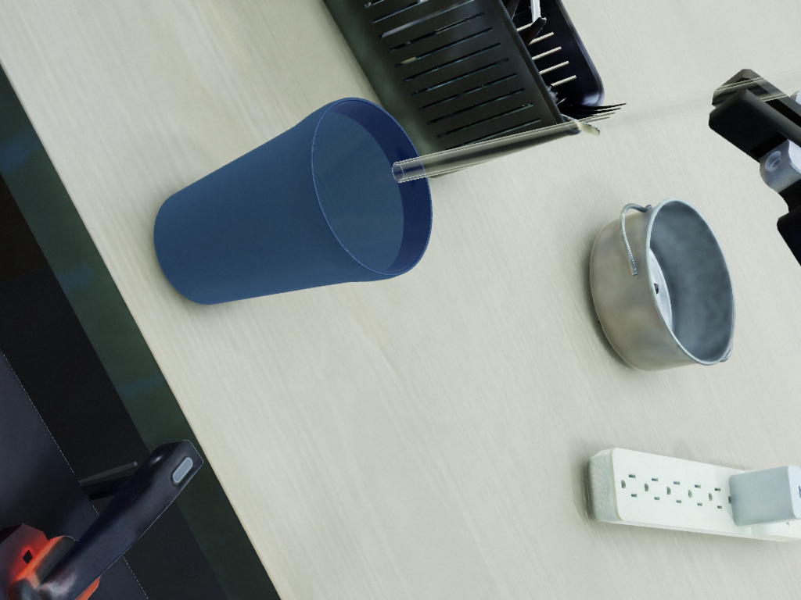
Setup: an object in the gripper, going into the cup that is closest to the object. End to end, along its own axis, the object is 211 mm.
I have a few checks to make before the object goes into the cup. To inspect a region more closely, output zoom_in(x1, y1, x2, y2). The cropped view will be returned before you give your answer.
zoom_in(210, 70, 500, 360)
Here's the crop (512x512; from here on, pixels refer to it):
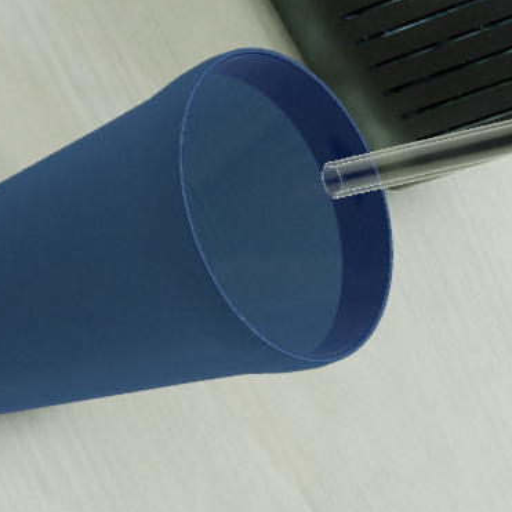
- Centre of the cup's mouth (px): (291, 204)
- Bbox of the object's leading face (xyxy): [321, 162, 342, 198]
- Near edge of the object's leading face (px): (322, 184)
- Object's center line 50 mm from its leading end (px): (500, 142)
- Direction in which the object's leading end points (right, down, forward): [-0.83, 0.14, 0.55]
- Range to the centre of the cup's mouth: 70.2 cm
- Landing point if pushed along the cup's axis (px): (281, 198)
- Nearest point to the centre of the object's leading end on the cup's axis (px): (341, 186)
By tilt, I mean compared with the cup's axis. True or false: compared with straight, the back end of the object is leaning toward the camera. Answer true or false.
false
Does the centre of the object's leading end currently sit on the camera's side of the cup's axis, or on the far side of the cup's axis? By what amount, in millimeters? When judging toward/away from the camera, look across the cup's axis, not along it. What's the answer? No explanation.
Camera's side, 3 mm
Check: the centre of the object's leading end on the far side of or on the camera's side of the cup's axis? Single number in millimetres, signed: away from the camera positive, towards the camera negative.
-3
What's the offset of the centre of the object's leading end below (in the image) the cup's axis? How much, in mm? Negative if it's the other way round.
-2
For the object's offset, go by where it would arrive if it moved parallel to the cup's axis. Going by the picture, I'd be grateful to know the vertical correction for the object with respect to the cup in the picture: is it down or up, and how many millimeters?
Down, 2 mm
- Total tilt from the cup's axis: 7°
